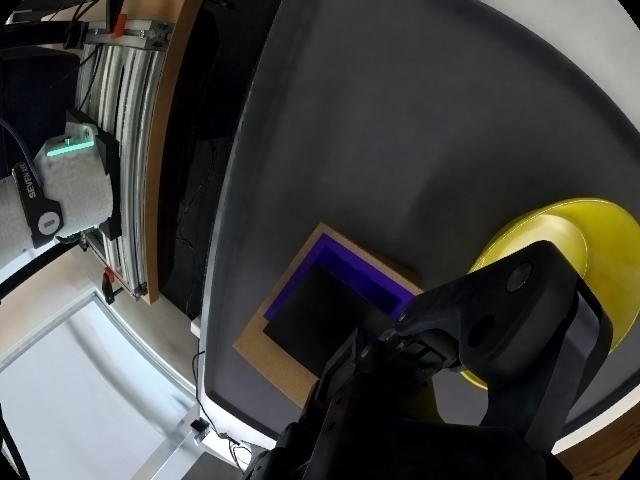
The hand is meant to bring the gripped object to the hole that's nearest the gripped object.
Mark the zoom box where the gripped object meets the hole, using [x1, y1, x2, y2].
[170, 200, 450, 480]
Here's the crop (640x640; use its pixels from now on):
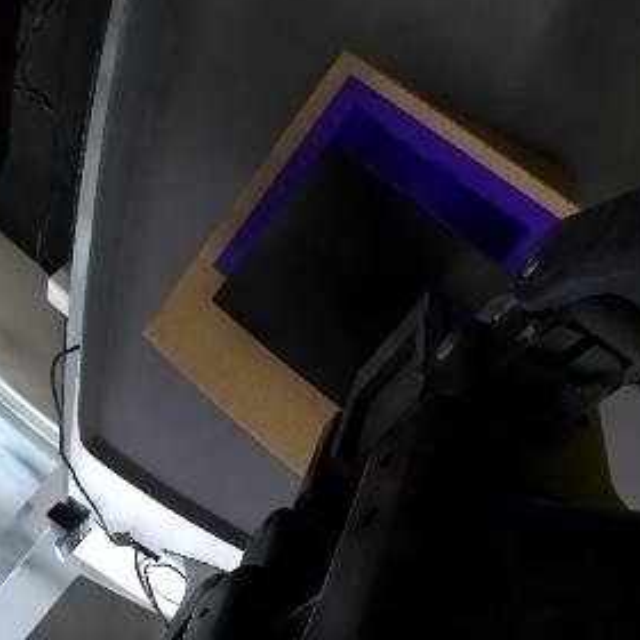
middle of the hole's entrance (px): (380, 250)
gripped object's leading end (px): (358, 290)
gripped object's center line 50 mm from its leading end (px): (325, 357)
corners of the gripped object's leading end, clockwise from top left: (332, 138), (513, 273), (381, 425), (213, 298)
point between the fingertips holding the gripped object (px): (416, 385)
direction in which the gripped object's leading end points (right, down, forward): [0.15, 0.06, 0.99]
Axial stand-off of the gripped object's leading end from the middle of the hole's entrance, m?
Can't tell exactly when looking along the axis: about 0.0040 to 0.0220 m. A look from the side would help.
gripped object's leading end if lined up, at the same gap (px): (373, 251)
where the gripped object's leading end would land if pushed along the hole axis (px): (366, 286)
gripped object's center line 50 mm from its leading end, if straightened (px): (300, 313)
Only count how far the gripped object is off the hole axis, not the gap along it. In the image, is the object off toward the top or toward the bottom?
Bottom
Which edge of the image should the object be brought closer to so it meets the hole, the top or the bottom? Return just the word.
top
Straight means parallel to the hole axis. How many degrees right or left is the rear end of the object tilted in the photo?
6° right.
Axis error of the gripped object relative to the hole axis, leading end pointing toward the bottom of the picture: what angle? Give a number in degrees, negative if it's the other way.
-10
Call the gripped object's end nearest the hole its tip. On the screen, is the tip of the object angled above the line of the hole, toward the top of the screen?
Yes
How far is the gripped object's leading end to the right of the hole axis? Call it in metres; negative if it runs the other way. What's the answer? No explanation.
-0.0041
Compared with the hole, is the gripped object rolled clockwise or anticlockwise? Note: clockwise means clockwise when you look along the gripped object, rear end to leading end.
clockwise
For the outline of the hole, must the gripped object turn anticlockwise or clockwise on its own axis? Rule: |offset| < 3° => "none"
none
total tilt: 11°
